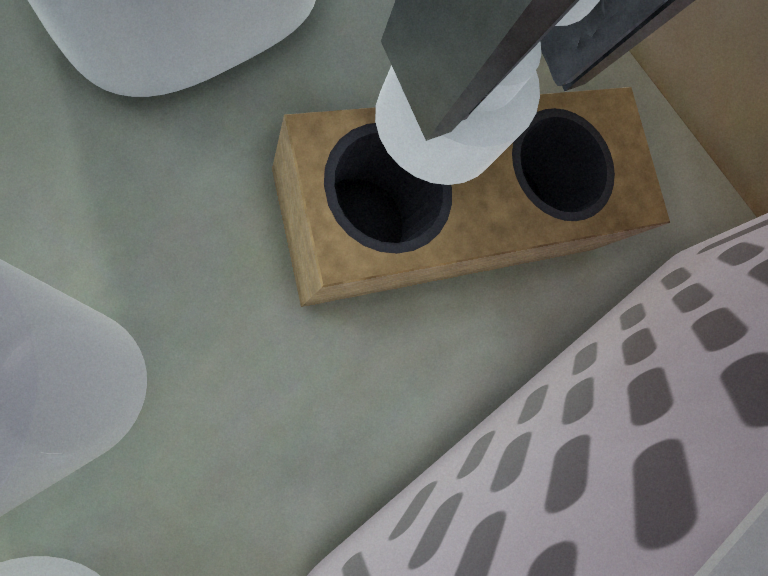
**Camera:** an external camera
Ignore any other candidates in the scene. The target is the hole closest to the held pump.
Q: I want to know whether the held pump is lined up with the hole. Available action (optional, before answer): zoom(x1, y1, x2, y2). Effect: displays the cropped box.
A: zoom(270, 10, 610, 350)
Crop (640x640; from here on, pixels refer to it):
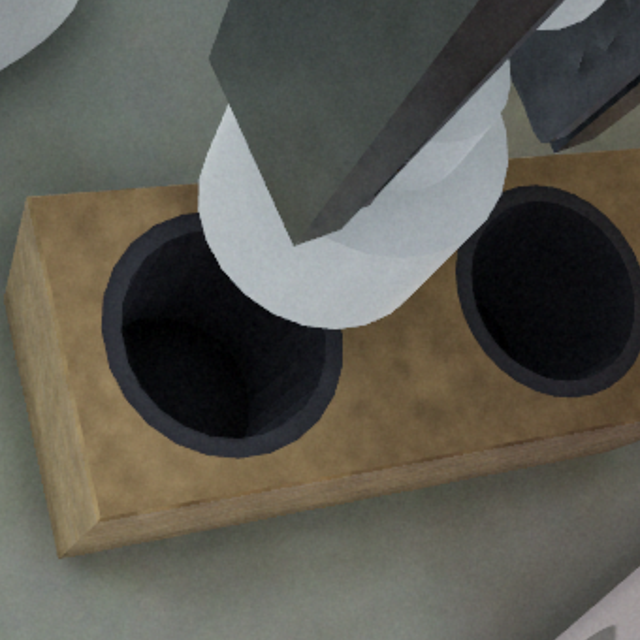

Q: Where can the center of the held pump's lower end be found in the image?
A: x=317, y=215

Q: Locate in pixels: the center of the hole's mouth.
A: x=226, y=332

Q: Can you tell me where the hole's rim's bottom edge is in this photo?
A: x=226, y=438

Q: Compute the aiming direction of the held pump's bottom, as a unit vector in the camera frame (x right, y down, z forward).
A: [-0.24, 0.25, 0.94]

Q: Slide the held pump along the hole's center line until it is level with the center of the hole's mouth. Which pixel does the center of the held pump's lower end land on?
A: x=238, y=309

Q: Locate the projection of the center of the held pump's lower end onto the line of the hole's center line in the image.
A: x=303, y=243

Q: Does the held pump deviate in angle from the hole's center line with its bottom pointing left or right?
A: Right

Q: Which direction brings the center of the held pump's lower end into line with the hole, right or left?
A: Left

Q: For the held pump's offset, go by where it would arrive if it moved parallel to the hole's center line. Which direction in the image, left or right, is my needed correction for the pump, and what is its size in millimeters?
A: Left, 1.5 mm

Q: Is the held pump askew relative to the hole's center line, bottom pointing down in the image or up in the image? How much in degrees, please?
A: Down, 5.1°

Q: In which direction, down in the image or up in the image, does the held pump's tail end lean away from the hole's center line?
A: Up

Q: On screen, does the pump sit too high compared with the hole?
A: Yes

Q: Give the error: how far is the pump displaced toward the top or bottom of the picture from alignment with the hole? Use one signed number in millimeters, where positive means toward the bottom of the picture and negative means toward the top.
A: -3.2 mm
